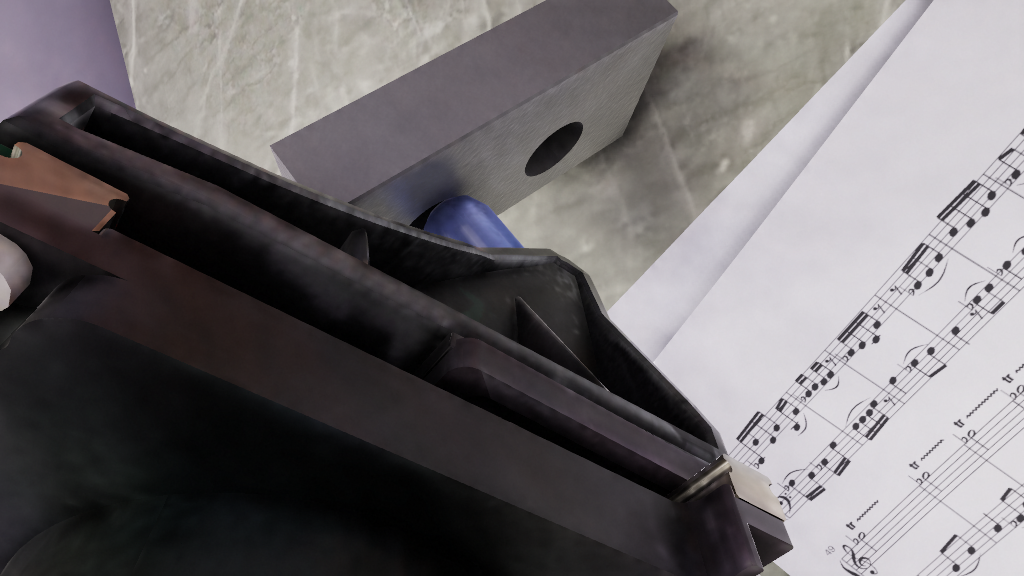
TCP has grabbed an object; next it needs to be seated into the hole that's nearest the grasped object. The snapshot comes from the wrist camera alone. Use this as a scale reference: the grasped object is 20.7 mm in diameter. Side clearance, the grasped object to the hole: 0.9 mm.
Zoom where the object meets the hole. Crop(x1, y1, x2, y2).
crop(340, 120, 520, 300)
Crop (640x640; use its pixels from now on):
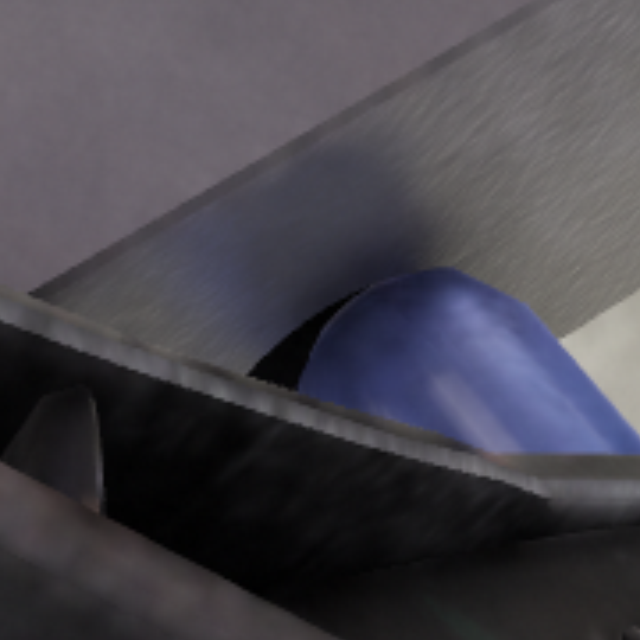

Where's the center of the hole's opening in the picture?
[328, 375]

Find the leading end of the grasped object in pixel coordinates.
[367, 324]

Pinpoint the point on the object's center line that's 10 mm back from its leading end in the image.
[444, 417]

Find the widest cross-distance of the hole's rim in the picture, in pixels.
285

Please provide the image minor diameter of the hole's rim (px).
106

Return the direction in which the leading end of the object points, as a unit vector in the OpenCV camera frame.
[-0.62, -0.74, 0.28]

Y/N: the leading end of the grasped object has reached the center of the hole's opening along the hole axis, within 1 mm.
Yes

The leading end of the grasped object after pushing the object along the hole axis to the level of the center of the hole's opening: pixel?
[362, 319]

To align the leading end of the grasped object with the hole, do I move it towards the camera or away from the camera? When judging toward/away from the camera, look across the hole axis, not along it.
Away

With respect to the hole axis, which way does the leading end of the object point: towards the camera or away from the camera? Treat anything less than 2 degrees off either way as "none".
Away

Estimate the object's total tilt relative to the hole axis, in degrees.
3
